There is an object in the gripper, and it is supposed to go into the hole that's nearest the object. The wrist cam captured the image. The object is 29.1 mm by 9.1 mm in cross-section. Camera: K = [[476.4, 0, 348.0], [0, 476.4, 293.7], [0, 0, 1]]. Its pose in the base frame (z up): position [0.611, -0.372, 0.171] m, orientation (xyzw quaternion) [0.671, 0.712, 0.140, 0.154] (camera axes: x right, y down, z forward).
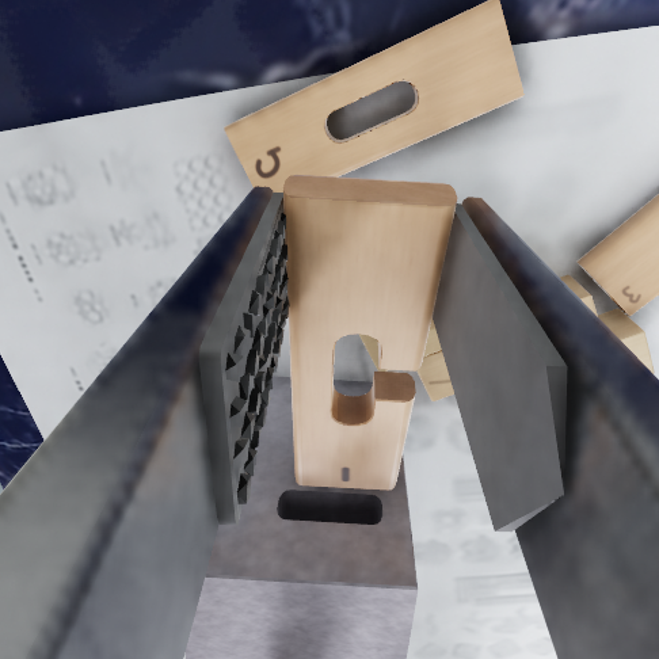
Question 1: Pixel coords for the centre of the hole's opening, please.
(330, 506)
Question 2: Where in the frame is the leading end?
(346, 474)
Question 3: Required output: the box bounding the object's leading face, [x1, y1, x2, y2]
[295, 458, 396, 490]
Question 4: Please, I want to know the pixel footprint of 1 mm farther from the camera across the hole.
2.8
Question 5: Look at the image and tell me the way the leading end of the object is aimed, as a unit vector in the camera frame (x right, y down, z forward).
[-0.05, 0.77, 0.63]
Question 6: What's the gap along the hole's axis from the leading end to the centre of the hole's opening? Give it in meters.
0.0112 m
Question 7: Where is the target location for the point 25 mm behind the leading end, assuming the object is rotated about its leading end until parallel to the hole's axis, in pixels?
(350, 403)
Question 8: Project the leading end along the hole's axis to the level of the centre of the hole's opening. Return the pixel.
(344, 502)
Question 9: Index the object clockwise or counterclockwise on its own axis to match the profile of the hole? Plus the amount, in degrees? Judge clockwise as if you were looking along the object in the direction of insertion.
0.7° clockwise
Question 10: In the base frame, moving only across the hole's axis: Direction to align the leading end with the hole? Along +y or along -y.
-y
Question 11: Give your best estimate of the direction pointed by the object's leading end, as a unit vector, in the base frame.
[0.96, -0.01, -0.26]
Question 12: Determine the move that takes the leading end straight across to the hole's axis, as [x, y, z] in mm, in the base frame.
[0.0, -4.0, 1.9]
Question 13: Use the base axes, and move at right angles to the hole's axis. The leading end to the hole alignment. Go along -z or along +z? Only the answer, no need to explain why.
+z
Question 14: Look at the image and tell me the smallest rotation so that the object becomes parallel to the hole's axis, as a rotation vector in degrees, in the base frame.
[0, -15, 0]
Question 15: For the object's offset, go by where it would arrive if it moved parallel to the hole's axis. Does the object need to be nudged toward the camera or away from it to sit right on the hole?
Toward it
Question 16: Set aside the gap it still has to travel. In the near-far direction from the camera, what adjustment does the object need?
Move it nearer the camera.
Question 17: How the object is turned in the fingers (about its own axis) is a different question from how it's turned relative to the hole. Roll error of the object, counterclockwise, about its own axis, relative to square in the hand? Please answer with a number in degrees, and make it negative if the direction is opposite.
-1.0
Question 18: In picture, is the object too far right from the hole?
Yes
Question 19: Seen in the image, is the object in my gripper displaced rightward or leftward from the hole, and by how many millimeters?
Rightward, 4.0 mm
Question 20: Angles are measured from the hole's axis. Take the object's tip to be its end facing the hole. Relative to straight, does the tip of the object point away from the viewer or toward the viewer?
away
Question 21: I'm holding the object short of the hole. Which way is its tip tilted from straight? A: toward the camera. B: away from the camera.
B
